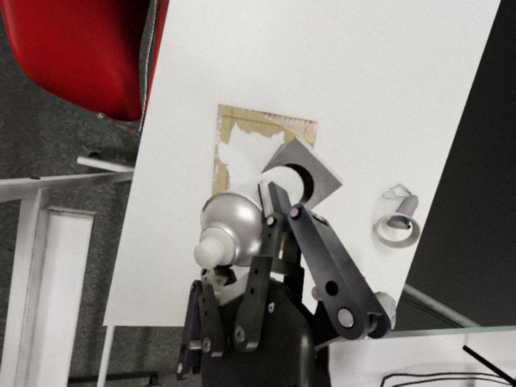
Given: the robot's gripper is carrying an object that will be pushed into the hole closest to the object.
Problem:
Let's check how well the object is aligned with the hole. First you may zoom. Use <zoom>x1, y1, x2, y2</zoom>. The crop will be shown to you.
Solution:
<zoom>120, 120, 320, 320</zoom>
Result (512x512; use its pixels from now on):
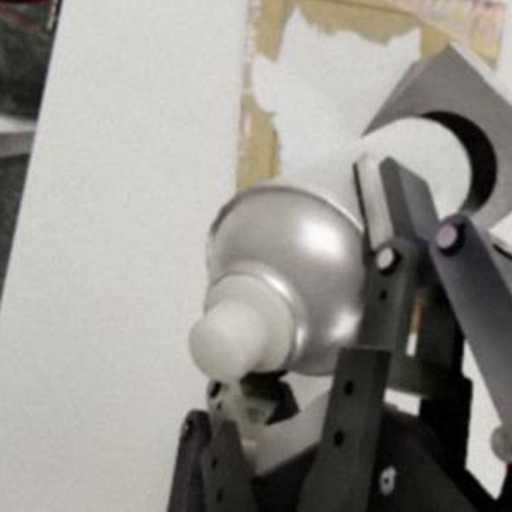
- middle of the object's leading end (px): (414, 173)
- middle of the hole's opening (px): (438, 168)
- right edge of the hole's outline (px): (497, 174)
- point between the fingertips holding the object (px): (319, 220)
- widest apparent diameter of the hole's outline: 115 px
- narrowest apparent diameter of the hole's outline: 109 px
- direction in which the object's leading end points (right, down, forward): [0.38, -0.27, 0.88]
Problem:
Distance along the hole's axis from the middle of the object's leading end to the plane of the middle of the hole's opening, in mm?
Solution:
Hard to tell from this far: probably 0 to 11 mm. A closer look would settle it.
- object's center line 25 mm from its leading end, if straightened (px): (400, 182)
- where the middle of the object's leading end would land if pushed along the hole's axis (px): (416, 171)
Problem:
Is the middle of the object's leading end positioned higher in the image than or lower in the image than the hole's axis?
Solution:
lower
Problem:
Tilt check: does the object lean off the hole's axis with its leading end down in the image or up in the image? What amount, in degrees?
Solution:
up, 2 deg
